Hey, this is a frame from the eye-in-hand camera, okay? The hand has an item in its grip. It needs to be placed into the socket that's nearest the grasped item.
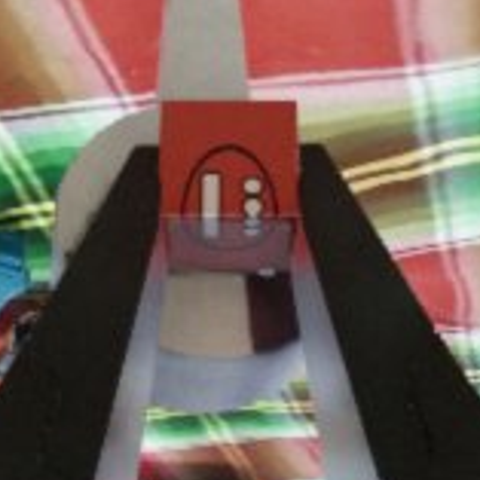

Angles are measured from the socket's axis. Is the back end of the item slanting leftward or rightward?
It slants leftward.
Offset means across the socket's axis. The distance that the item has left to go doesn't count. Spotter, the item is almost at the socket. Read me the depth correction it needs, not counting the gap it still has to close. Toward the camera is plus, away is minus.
-2 mm
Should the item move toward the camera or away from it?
away
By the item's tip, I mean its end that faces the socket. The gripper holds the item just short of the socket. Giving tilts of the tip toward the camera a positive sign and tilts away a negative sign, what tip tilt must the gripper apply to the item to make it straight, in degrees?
+10°
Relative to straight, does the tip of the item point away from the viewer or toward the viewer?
away
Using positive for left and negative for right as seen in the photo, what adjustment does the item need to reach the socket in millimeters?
+2 mm
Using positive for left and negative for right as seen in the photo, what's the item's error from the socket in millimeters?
-2 mm
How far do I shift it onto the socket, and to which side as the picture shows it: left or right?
2 mm to the left
